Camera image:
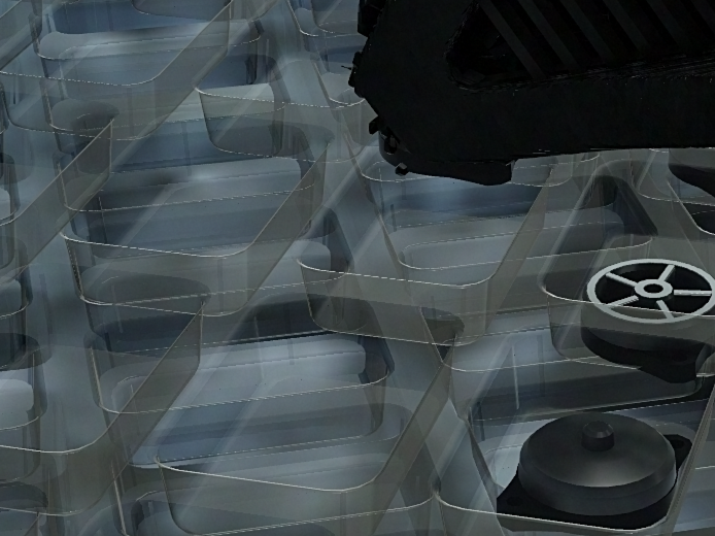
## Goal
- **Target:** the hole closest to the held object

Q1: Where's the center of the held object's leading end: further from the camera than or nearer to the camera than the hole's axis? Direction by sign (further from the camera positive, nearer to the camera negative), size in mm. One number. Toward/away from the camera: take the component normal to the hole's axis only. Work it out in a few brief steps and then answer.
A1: Bottom at [452, 145], hole at [429, 206]
Gap along the axis ≈ 13.3 mm
Pushed straight in, it lands at [454, 237]
Its miss has a component of 31.9 px nearer to the camera
Scale that way ≈ 3.3 px/mm
Offset = 31.9 / 3.3 = 9.7 mm
Answer: -9.7
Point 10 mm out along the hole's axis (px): [427, 138]
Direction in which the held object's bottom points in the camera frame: [-0.01, 0.86, 0.51]
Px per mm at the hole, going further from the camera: 3.2
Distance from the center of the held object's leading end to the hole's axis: 10.2 mm
